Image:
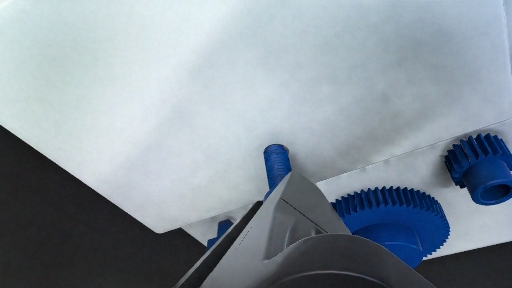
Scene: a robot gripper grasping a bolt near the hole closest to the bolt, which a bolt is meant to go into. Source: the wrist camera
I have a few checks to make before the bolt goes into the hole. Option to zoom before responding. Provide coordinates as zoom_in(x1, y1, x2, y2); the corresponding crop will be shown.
zoom_in(220, 110, 320, 210)
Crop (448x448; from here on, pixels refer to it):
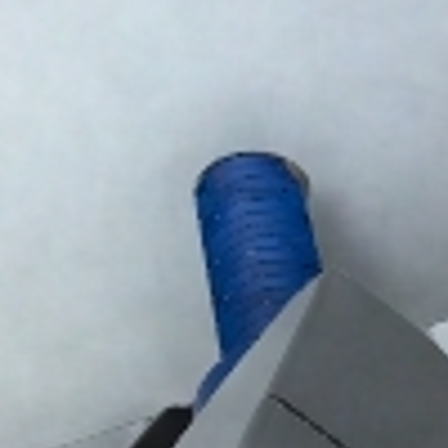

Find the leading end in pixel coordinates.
(248, 195)

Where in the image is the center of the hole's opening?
(252, 193)

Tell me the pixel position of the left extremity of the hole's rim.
(195, 194)

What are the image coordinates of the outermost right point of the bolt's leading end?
(303, 190)

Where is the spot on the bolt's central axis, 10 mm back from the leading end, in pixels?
(266, 287)

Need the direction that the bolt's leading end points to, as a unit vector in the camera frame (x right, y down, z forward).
[-0.09, -0.64, 0.76]

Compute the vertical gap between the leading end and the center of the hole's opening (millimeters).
3 mm

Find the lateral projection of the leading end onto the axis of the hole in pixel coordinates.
(253, 225)

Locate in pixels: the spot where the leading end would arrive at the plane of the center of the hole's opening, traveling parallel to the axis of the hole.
(248, 163)

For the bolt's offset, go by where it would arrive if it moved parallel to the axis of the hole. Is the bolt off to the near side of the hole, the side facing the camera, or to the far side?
near

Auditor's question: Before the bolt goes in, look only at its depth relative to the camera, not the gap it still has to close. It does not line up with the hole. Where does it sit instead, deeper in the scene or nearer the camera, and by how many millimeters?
Nearer the camera, 3 mm

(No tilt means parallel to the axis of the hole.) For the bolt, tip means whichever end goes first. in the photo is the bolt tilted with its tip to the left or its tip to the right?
left

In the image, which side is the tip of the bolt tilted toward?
Left
